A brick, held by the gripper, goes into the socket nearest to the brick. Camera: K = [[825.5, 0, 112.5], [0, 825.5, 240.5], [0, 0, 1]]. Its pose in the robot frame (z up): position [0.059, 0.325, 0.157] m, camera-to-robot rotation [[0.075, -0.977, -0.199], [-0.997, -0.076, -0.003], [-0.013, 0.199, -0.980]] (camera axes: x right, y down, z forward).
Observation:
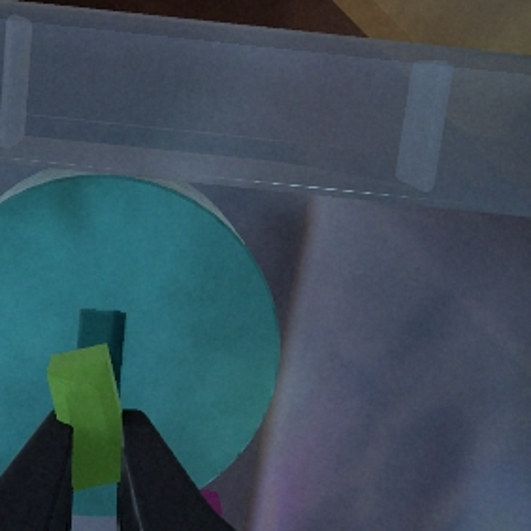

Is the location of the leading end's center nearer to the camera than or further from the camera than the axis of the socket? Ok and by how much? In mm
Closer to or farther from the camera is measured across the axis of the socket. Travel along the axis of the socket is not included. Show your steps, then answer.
Leading end at (91,404), socket at (99,354)
Gap along the axis ≈ 35.3 mm
Pushed straight in, it lands at (98,328)
Its miss has a component of 25.6 px nearer to the camera
Scale that way ≈ 5.21 px/mm
Offset = 25.6 / 5.21 = 4.9 mm
=> 4.9 mm nearer
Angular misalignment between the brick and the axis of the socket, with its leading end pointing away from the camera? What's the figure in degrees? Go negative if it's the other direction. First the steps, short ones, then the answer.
If it were straight, the brick would be seen about 23° from end-on
It's seen about 17° from end-on
Its rear end leans 23 - 17 = 6° nearer to the camera, so its leading end points further from the camera
=> 6
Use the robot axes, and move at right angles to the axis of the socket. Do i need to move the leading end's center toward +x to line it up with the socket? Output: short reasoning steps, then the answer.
Move to the right ≈ 0.6 mm, along [-0.01, -1.00, 0.00]
Move further from the camera ≈ 4.9 mm, along [-1.00, 0.01, 0.00]
x: 0.6 × -0.01 + 4.9 × -1.0 = -4.9 mm
=> No
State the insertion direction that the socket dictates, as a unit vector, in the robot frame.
[0.00, 0.00, -1.00]
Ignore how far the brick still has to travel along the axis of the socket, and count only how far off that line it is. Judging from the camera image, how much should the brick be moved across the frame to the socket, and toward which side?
0.6 mm toward the right
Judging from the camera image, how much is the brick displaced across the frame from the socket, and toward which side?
0.6 mm toward the left
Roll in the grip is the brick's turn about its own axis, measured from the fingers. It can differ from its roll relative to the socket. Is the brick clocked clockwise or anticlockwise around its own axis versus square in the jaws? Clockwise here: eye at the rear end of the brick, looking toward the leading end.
Anticlockwise
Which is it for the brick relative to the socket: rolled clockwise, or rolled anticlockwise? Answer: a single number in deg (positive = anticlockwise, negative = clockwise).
17
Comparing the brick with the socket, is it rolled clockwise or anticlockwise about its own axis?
Anticlockwise
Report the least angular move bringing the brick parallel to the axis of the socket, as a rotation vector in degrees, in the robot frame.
[-1, -6, 0]
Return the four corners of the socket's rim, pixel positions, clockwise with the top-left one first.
(79,308), (126,312), (119,398), (73,395)
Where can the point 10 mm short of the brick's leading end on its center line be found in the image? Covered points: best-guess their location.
(90,427)
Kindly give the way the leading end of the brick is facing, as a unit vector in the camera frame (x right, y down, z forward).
[-0.01, -0.10, 0.99]
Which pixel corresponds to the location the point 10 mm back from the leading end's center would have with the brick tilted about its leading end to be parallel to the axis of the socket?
(88,434)
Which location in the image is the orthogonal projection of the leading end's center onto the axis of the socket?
(93,436)
